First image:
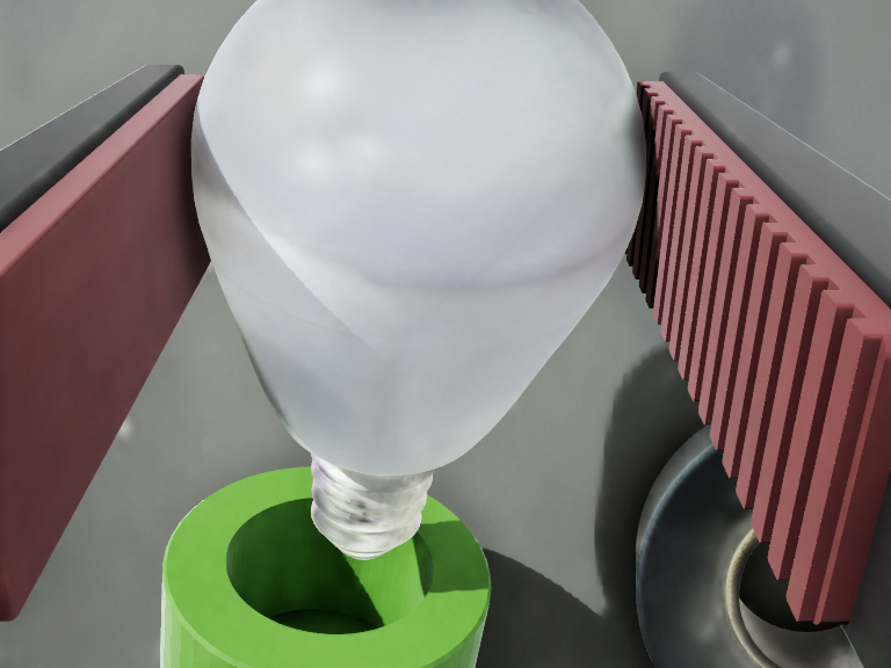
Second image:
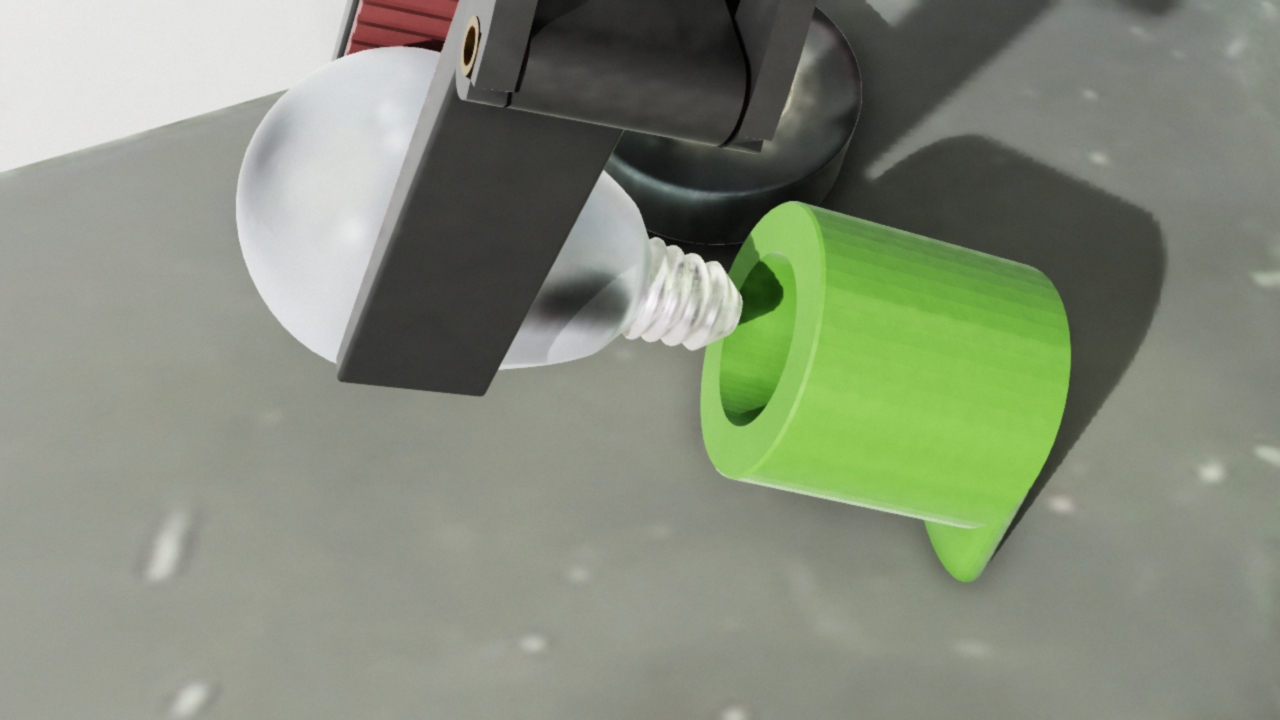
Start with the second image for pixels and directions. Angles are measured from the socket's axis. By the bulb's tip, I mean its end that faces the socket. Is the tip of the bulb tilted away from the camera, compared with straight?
Yes
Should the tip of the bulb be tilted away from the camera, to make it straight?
No
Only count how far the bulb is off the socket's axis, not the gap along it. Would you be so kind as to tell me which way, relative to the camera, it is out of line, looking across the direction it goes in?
Away from the camera
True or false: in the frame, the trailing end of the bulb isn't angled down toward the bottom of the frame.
True
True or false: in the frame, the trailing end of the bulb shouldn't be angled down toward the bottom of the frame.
False
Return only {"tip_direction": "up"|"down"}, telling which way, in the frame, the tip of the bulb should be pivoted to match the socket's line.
{"tip_direction": "up"}
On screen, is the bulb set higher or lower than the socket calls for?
higher
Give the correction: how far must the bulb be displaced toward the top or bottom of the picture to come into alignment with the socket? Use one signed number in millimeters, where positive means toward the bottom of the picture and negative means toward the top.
+3 mm
